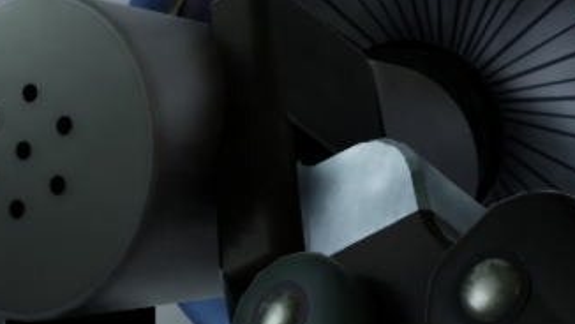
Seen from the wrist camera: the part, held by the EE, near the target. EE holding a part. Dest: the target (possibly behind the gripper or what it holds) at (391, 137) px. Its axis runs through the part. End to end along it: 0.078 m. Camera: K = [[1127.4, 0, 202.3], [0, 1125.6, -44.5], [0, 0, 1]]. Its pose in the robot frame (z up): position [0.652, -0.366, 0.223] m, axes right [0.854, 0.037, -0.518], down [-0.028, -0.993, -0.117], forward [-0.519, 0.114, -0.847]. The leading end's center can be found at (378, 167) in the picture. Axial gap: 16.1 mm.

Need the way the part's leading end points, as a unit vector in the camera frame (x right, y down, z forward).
[0.56, 0.17, 0.81]
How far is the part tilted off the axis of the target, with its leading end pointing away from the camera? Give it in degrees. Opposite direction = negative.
-3
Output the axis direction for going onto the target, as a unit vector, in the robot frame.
[0.00, 0.00, -1.00]
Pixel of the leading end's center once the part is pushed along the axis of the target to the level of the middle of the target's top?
(416, 163)
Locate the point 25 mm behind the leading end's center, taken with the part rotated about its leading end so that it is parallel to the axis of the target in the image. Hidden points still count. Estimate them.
(305, 175)
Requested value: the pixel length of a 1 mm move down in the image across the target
6.1
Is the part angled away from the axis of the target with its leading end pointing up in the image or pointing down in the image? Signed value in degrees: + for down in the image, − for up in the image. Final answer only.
4
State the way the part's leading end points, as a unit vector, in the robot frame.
[0.05, -0.06, -1.00]
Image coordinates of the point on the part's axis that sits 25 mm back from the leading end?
(297, 163)
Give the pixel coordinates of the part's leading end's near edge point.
(477, 159)
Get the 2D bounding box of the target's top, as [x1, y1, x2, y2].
[310, 48, 479, 228]
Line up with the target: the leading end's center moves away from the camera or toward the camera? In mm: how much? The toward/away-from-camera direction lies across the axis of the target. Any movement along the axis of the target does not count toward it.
4 mm away
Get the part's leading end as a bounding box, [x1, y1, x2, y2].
[288, 64, 477, 274]
